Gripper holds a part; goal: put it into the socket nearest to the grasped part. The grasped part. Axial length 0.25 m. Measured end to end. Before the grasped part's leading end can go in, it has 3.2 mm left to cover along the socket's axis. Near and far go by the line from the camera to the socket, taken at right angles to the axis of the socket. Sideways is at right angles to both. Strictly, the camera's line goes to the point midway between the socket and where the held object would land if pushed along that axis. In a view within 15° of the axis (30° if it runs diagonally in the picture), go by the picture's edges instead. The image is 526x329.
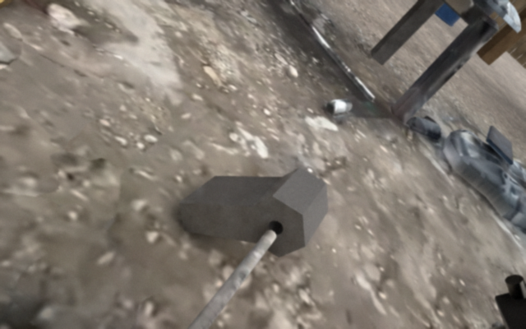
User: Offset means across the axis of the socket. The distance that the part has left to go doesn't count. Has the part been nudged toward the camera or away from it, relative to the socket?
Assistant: Away from it
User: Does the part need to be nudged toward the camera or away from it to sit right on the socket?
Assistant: Toward it
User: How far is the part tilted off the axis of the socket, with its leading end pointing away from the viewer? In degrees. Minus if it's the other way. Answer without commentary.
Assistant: 0.4
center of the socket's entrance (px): [275, 227]
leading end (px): [270, 235]
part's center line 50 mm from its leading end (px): [239, 274]
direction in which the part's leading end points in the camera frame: [0.39, -0.33, 0.86]
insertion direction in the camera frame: [0.40, -0.33, 0.85]
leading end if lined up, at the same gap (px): [273, 229]
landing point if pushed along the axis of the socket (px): [272, 233]
